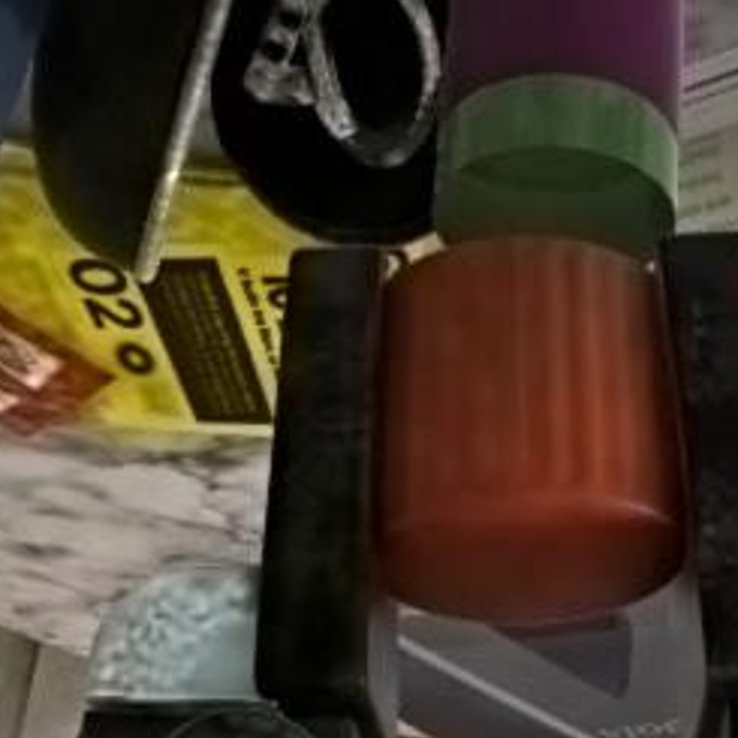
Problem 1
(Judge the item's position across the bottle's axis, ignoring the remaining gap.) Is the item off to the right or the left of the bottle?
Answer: It's off to the left.

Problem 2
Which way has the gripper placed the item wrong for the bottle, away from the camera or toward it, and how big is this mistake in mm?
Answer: Toward the camera, 1.4 mm.

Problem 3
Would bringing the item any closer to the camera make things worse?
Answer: Yes

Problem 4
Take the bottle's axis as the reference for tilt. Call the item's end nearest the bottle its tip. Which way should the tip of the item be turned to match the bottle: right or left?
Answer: Right

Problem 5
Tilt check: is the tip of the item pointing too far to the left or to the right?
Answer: left

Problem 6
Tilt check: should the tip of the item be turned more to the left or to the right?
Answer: right
